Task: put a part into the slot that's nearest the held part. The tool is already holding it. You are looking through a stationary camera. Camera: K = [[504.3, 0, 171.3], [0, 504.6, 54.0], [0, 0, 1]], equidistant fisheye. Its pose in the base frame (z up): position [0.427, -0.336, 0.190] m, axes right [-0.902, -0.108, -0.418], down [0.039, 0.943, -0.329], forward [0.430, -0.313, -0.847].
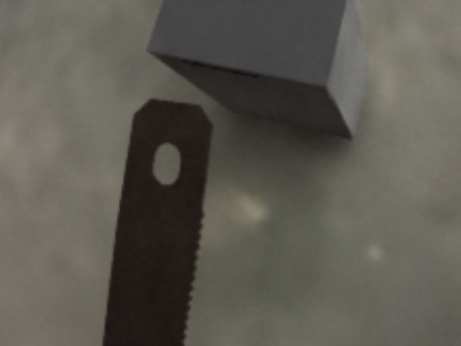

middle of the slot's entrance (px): (218, 68)
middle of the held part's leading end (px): (174, 101)
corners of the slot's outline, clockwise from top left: (179, 59), (256, 75), (259, 78), (182, 62)
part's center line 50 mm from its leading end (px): (151, 278)
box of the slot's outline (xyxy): [179, 59, 259, 78]
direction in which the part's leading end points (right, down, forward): [0.13, -0.99, 0.10]
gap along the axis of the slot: 13.8 mm
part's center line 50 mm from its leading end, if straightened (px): (117, 277)
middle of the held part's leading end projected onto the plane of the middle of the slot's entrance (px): (190, 54)
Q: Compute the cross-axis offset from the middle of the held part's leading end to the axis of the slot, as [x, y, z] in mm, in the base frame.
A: [-4.5, 1.0, -10.3]
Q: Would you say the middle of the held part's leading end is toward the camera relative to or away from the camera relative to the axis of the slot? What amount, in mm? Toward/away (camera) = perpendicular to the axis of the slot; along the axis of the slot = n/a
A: Can't tell exactly from this view: probably between 11.0 mm toward and 2.0 mm away. I'd look again from closer, or from another side.
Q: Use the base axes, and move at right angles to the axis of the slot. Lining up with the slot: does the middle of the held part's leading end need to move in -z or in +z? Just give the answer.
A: -z
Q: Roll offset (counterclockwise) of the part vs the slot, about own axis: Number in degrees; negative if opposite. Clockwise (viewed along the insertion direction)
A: -4
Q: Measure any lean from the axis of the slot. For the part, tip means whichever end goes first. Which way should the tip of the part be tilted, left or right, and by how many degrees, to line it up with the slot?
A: Right, 10 degrees
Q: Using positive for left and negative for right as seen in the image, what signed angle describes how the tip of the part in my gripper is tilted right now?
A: 10°
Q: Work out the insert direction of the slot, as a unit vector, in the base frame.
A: [-0.22, -0.98, 0.00]
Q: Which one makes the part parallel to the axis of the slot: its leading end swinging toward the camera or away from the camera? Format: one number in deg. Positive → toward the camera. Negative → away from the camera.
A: -7
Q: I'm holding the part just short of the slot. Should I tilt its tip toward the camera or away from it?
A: Away from the camera.
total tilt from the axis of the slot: 13°
